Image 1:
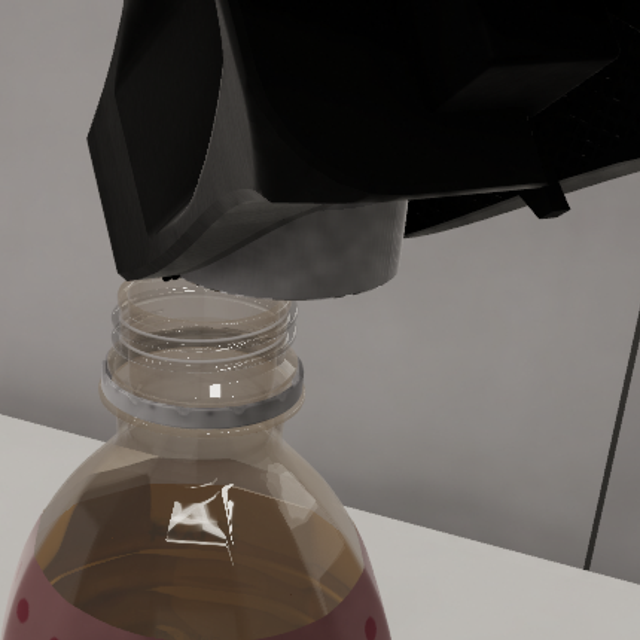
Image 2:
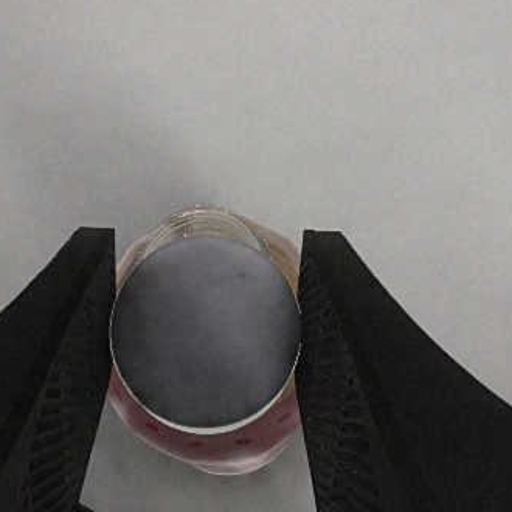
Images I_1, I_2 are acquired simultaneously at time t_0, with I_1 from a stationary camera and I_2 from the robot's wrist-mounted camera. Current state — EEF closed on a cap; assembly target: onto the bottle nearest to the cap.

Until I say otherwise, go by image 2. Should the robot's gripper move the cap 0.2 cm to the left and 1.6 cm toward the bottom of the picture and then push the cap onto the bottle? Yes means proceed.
No. That move goes the wrong way. Shift the cap 0.2 cm to the left and 1.6 cm toward the top of the picture. Then push it straight on.
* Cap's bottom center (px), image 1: [278, 260]
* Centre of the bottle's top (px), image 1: [202, 290]
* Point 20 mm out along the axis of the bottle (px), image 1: [207, 153]
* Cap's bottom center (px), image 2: [207, 339]
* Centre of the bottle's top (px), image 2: [202, 263]
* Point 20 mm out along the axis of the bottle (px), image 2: [195, 230]
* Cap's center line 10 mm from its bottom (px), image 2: [206, 327]
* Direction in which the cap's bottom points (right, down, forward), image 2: [-0.01, 0.44, 0.90]
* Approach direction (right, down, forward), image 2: [0.02, 0.43, 0.90]
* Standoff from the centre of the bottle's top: 0.9 cm
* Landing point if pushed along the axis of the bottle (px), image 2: [210, 349]
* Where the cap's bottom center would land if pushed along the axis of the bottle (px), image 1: [274, 326]
